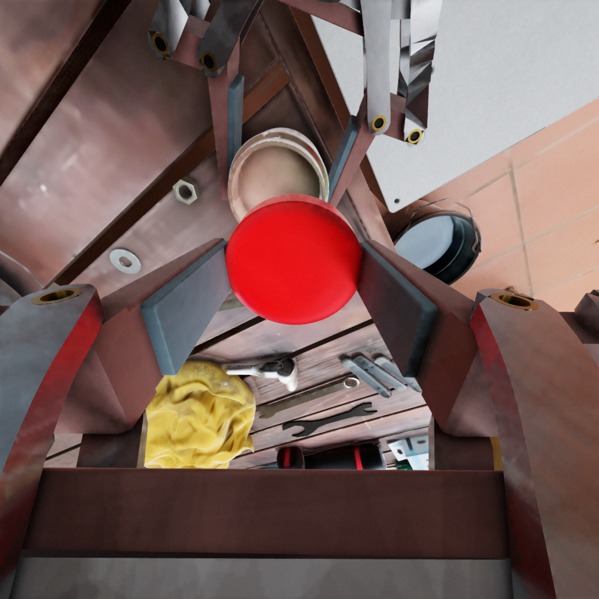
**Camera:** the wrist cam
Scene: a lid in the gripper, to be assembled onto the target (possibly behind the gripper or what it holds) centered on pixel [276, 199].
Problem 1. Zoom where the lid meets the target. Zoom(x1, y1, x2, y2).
zoom(130, 50, 420, 340)
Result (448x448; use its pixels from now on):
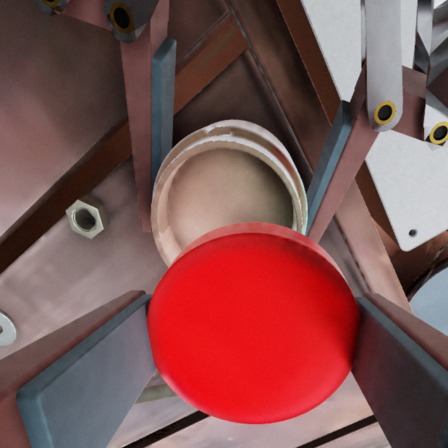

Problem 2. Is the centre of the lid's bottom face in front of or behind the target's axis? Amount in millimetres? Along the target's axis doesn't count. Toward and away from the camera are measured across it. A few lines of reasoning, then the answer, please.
Leading end at (254, 324), target at (227, 230)
Gap along the axis ≈ 34.5 mm
Pushed straight on, it lands at (256, 278)
Its miss has a component of 42.6 px away from the viewer
Scale that way ≈ 2.84 px/mm
Offset = 42.6 / 2.84 = 15.0 mm
Final answer: 15.0 mm behind

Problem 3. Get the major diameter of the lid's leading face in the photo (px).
194

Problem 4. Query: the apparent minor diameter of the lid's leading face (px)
178

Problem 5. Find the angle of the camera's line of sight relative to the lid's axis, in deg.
26

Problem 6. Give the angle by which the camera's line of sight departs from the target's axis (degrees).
16

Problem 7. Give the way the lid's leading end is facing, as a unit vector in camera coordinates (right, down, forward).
[0.01, -0.58, 0.82]

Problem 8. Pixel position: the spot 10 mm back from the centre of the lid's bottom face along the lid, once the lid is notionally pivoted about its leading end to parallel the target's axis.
(254, 342)
